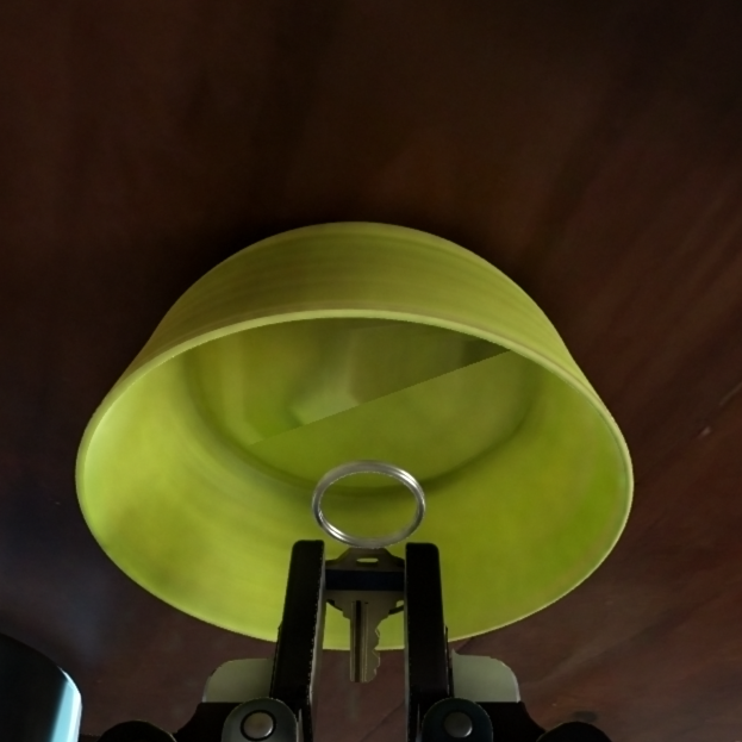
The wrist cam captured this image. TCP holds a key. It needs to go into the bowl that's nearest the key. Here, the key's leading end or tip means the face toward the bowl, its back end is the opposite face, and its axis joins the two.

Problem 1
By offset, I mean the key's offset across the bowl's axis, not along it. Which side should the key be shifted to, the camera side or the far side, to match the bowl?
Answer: The far side, 6.5 mm.
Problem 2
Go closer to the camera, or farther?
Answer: Farther.
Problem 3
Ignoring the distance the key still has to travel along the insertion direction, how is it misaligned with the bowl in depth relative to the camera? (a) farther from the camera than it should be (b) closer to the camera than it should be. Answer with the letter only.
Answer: b
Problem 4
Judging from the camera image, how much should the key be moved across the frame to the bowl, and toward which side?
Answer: 1.9 mm toward the left
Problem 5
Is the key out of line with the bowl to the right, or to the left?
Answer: right
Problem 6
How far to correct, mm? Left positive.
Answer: 1.9 mm
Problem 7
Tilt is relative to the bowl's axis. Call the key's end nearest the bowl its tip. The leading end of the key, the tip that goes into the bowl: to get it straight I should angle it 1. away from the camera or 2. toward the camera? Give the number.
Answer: 2
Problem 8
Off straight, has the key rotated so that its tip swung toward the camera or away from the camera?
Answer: Away from the camera
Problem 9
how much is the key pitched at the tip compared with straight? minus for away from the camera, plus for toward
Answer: -9°
